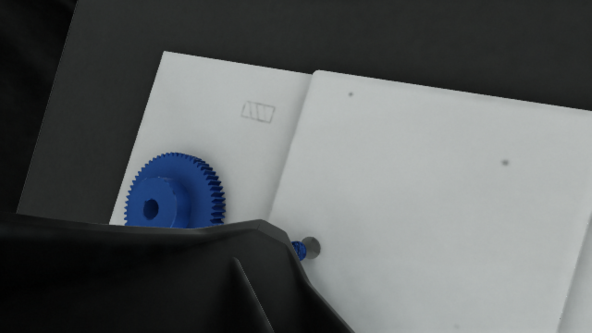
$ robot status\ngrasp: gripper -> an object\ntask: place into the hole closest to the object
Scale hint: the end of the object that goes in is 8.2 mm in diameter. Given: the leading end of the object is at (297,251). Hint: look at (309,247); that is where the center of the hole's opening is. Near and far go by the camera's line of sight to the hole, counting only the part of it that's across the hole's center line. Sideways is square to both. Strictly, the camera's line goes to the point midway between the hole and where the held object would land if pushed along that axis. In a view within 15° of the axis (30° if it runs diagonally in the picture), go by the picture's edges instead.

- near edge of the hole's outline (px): (319,244)
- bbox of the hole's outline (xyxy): [300, 236, 320, 259]
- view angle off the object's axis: 29°
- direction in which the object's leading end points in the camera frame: [0.47, 0.14, 0.87]
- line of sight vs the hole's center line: 21°
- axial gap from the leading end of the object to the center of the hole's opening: 5.0 mm
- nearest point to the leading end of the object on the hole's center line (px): (305,249)
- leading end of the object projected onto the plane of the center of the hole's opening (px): (302,249)
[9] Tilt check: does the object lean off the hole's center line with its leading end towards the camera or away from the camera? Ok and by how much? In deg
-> Unclear from this view: somewhere between 17° towards and 17° away. A closer look or another angle would help.
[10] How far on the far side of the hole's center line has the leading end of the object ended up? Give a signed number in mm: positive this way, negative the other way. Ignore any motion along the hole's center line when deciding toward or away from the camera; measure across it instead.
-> 3.6
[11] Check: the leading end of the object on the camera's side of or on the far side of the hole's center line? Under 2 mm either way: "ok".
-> far side
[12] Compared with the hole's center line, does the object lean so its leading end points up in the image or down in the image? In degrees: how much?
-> Can't tell exactly from this view: probably between 27° up and 8° down. A closer look or another angle would help.
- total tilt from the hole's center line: 6°
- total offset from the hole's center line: 3.6 mm
